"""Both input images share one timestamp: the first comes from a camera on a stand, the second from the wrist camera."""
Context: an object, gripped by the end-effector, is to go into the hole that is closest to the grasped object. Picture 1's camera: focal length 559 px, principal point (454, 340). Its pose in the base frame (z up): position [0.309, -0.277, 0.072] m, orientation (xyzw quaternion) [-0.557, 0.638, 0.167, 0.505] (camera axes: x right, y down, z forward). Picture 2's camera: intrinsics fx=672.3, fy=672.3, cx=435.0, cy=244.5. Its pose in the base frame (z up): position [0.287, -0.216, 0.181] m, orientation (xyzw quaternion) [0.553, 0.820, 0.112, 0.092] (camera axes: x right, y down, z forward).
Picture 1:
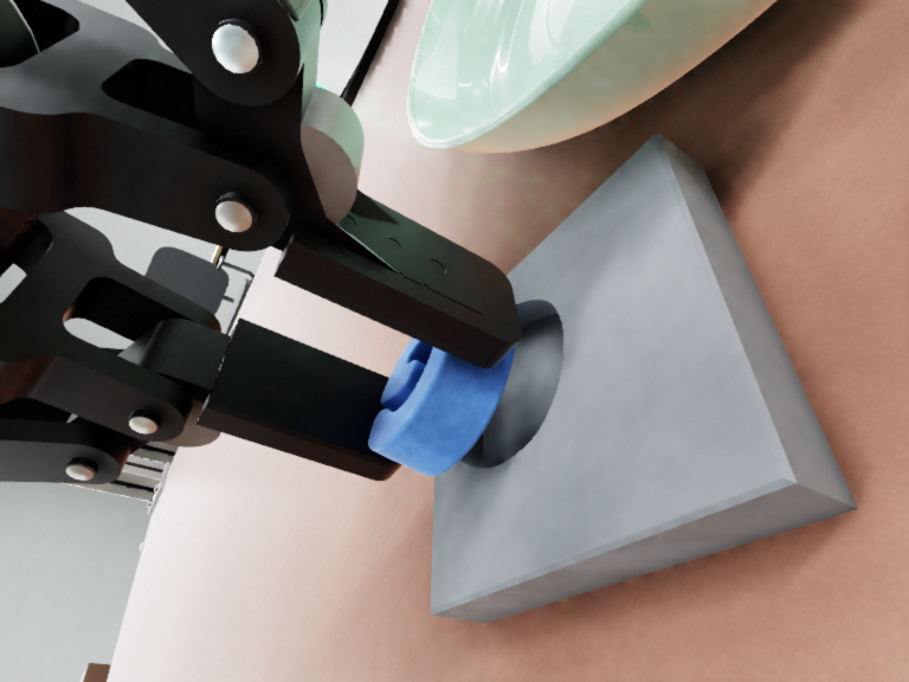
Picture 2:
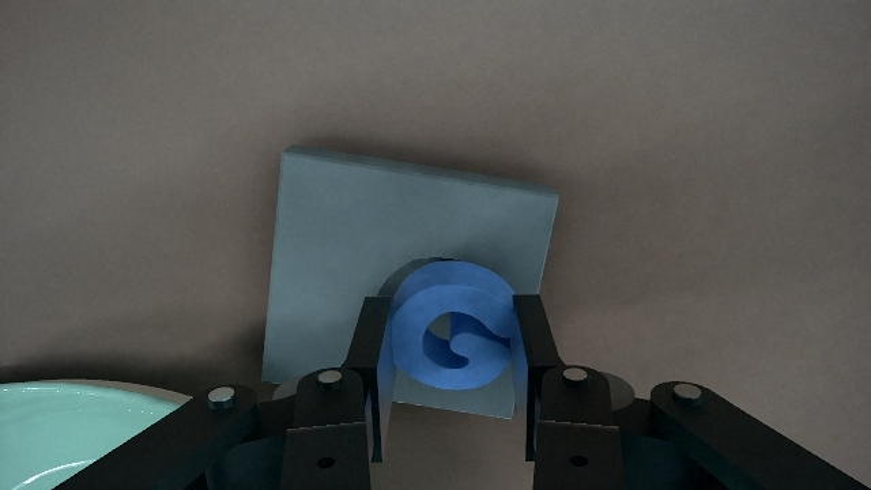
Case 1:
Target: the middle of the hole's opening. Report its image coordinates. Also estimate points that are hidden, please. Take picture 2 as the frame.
(437, 316)

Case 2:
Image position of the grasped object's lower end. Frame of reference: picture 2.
(452, 310)

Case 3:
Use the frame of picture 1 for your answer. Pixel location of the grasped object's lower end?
(465, 401)

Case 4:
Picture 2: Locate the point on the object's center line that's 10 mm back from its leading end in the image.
(452, 333)

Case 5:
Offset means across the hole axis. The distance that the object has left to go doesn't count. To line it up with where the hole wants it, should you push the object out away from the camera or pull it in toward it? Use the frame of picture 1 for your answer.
Push out

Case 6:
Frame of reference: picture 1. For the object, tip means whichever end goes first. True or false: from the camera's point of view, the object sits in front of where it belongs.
True

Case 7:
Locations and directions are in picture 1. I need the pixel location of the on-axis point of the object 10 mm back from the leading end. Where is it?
(420, 377)

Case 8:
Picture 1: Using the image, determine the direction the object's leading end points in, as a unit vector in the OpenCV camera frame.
[0.84, 0.48, 0.27]

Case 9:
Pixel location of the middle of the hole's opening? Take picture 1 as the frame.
(502, 383)

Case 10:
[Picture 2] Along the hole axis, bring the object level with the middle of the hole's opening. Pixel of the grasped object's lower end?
(452, 301)

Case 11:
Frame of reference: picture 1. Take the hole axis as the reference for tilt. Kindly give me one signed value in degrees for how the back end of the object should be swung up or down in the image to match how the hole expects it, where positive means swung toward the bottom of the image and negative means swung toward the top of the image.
+7°

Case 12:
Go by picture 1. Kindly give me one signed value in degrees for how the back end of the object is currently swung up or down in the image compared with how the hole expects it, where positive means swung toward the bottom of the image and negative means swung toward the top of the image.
-7°

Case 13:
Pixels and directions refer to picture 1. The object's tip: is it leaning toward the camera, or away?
toward

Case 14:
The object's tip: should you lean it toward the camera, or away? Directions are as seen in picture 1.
away

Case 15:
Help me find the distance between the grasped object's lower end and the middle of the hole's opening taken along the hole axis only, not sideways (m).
0.007

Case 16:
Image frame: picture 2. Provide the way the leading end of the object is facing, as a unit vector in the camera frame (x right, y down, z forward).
[0.02, -0.47, 0.88]

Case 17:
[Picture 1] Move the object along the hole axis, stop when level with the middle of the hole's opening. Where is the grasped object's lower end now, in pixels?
(494, 412)

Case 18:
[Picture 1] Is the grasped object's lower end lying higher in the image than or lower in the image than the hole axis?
Lower

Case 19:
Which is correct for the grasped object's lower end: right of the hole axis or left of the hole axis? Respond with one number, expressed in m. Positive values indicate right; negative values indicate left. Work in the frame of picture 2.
0.004

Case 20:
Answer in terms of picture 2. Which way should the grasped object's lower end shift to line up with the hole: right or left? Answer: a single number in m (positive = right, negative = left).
-0.004
